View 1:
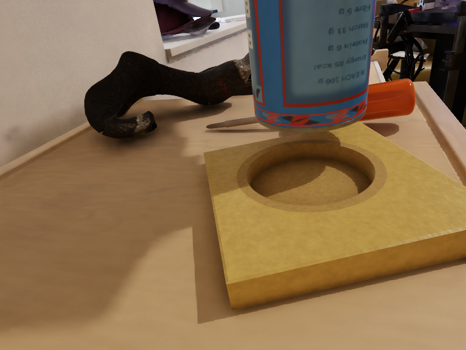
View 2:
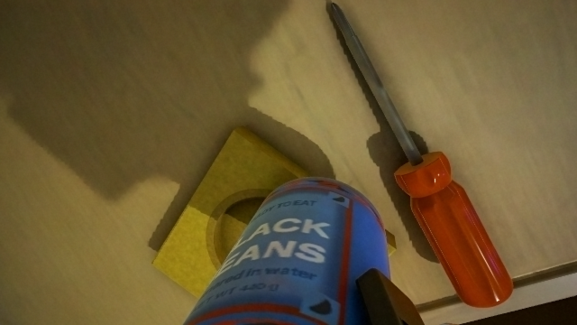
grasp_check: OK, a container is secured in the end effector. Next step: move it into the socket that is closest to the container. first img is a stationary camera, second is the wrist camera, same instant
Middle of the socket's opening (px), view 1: [307, 169]
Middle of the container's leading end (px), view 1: [308, 111]
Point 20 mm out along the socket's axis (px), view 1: [306, 138]
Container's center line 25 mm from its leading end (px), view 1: [308, 75]
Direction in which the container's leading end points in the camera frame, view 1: [0.13, 0.86, 0.50]
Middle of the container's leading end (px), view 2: [318, 237]
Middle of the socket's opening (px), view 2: [265, 248]
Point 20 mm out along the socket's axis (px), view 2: [256, 266]
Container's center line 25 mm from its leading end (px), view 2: [311, 264]
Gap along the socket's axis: 20.3 mm
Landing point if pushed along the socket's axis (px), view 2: [322, 220]
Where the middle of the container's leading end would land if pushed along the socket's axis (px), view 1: [308, 138]
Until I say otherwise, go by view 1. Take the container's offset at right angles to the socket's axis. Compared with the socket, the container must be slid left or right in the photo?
Left
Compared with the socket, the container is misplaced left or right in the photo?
Right
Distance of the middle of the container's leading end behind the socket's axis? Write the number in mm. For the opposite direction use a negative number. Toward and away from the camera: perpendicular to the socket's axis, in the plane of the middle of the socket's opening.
44.9
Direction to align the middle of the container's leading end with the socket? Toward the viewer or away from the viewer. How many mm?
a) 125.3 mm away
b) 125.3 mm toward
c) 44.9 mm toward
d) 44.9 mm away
c
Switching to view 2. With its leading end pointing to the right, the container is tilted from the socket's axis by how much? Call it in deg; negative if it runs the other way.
-0.7
